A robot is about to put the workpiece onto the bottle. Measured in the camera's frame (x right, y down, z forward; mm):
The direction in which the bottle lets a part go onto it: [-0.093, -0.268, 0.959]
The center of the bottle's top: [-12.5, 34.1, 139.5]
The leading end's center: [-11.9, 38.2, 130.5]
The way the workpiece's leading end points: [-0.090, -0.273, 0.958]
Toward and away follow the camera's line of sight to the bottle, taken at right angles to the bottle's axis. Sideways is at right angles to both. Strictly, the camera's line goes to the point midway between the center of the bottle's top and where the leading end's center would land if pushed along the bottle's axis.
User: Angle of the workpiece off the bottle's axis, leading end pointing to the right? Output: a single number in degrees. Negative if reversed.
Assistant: 0

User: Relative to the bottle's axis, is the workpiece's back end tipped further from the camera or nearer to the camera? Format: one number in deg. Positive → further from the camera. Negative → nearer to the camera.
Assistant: 0

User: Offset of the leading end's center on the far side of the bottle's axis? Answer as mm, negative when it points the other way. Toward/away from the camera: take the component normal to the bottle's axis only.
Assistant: +2
